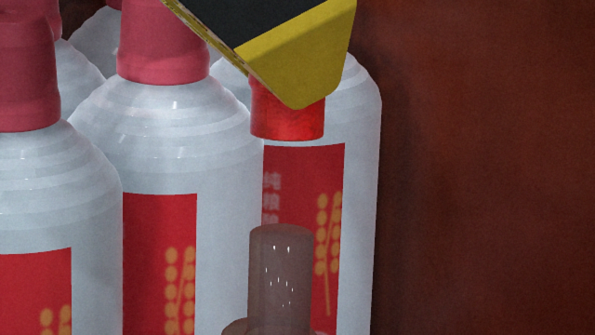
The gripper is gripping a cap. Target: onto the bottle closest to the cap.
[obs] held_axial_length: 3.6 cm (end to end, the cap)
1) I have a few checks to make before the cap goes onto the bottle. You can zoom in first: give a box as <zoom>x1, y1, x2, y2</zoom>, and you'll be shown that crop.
<zoom>180, 90, 380, 290</zoom>
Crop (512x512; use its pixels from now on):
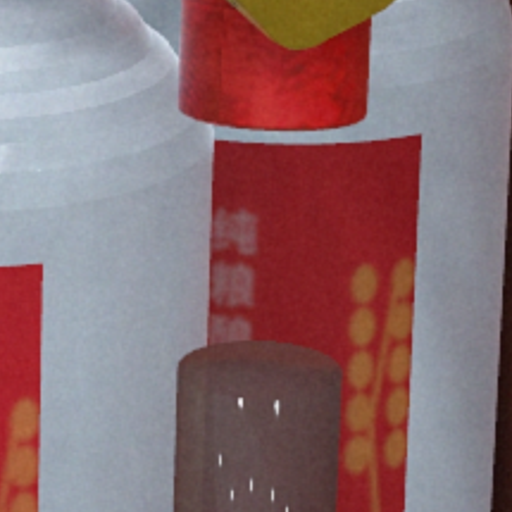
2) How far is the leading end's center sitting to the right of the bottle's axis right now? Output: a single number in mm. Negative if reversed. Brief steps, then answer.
Leading end at (272, 116), bottle at (259, 369)
Gap along the axis ≈ 29.6 mm
Pushed straight on, it lands at (263, 368)
Its miss has a component of 3.4 px to the right
Scale that way ≈ 8.97 px/mm
Offset = 3.4 / 8.97 = 0.4 mm
Final answer: 0.4
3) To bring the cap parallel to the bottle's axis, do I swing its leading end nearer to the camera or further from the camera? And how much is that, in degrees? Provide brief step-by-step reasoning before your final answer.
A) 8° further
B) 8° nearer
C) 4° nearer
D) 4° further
If it were straight, the cap would be seen about 72° from end-on
It's seen about 80° from end-on
Its tail end leans 80 - 72 = 8° further from the camera, so its leading end points nearer to the camera
Final answer: A
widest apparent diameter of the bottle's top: 165 px
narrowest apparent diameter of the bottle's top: 59 px
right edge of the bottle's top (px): (343, 372)
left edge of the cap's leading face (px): (177, 112)
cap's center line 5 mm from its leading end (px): (273, 71)
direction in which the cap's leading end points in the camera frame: [-0.04, 0.98, 0.19]
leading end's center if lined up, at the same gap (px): (268, 116)
